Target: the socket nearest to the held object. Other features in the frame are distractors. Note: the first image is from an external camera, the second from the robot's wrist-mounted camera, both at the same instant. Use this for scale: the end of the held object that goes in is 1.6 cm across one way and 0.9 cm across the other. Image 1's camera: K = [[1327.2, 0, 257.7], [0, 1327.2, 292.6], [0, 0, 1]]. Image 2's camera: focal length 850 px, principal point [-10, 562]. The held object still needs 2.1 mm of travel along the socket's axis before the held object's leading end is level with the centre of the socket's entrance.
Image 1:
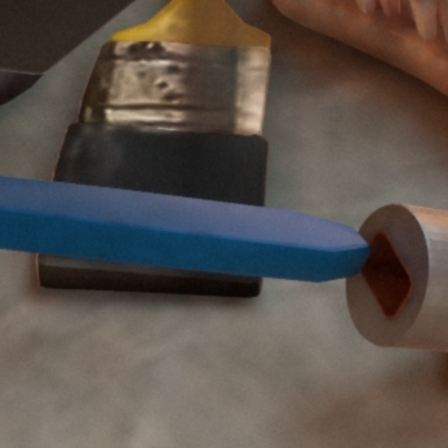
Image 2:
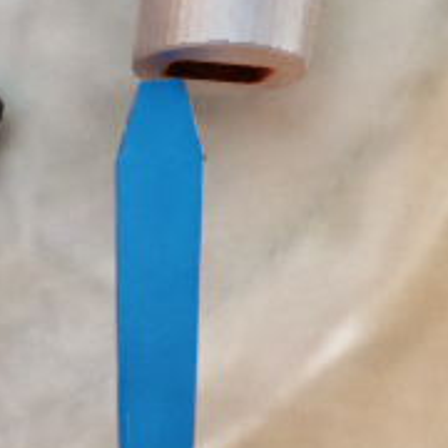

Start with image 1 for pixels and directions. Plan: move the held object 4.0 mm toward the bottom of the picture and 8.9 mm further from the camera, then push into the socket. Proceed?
Not yet. That move goes the wrong way. Swing the held object's rear end 7° further from the camera, pivoting on its leading end. Roll it 7° clockwise, as seen from its rear end. Move the held object 4.0 mm toward the bottom of the picture and 8.9 mm nearer to the camera. Then push it straight in.
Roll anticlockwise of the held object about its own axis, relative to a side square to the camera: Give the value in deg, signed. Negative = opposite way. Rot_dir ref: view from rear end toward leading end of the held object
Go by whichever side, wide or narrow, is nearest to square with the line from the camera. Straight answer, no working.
-31
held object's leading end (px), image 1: [355, 252]
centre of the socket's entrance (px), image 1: [385, 274]
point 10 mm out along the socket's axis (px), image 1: [345, 270]
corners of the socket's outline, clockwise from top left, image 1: [380, 228], [413, 284], [389, 322], [358, 265]
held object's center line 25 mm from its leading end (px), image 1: [262, 241]
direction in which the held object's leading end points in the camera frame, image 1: [0.79, 0.07, 0.60]
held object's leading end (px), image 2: [159, 84]
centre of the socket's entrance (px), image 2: [217, 72]
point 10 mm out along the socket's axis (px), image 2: [209, 134]
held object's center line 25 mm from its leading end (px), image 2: [158, 232]
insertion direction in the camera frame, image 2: [0.07, -0.96, -0.28]
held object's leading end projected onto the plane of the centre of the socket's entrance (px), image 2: [161, 71]
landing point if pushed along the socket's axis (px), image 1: [363, 253]
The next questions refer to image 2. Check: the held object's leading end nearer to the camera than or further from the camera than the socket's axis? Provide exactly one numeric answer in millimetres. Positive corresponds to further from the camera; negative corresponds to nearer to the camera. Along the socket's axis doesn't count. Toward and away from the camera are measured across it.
+0.4
